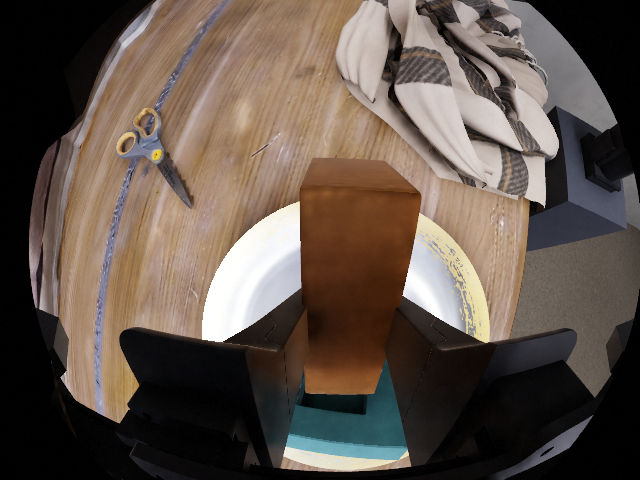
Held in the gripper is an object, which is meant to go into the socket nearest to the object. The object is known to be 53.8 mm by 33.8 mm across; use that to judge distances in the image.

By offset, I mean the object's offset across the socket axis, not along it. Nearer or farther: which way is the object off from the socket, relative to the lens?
Nearer

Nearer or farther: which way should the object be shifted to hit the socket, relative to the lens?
Farther

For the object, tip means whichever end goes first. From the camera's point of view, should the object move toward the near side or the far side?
Toward the far side.

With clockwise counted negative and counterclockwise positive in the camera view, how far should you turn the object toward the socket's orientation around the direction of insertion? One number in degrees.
-8°
